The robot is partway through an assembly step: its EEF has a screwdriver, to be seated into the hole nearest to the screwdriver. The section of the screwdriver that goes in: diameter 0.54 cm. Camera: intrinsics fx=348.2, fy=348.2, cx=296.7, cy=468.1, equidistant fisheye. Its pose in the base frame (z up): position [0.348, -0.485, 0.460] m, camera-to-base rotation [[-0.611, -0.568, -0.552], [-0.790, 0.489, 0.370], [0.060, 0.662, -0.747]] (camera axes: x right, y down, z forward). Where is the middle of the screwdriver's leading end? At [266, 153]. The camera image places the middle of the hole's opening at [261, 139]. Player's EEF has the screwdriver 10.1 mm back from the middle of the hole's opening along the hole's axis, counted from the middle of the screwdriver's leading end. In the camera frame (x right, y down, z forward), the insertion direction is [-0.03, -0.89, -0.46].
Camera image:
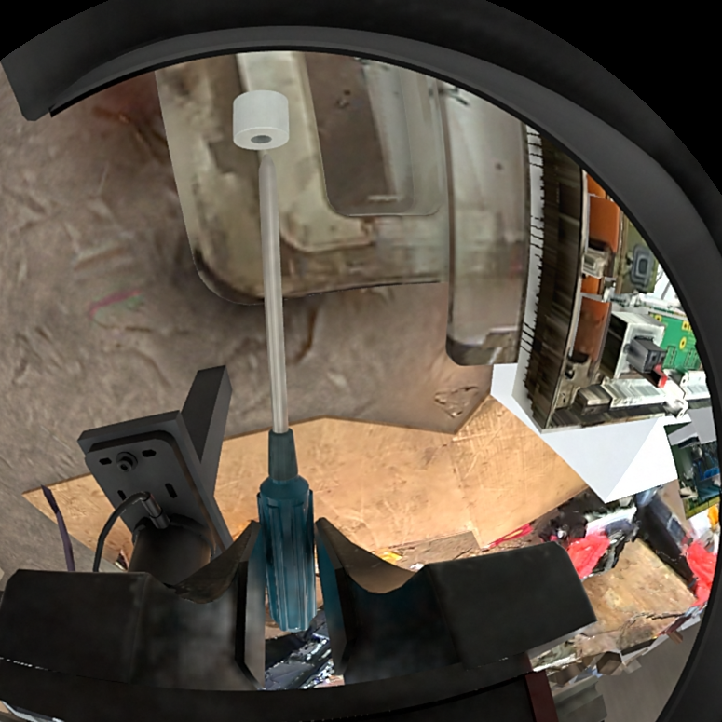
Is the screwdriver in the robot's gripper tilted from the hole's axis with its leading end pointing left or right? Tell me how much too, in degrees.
left, 0.4 degrees

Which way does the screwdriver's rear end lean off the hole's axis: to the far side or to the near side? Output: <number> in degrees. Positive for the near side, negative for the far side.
-0.1

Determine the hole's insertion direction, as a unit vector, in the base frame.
[0.78, -0.58, -0.24]

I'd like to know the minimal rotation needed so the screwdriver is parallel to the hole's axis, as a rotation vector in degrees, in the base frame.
[0, 0, 0]

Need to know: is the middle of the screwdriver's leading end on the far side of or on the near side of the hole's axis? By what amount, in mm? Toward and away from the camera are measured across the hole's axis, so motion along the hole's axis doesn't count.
near side, 9 mm

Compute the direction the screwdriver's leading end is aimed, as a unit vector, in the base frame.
[0.78, -0.58, -0.24]

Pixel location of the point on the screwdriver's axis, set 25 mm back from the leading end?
[269, 222]

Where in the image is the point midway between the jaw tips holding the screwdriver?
[286, 517]

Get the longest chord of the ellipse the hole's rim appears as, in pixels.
22 px

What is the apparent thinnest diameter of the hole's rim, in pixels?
8 px

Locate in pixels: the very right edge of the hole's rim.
[272, 139]

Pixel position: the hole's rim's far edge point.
[261, 143]

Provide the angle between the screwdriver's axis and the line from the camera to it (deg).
65.7 degrees

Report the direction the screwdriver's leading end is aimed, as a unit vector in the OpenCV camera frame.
[-0.04, -0.89, -0.46]

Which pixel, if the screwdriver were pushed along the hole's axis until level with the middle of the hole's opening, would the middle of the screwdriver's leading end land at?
[266, 128]

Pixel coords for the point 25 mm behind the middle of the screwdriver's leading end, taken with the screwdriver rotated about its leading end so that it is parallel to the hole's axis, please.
[268, 222]
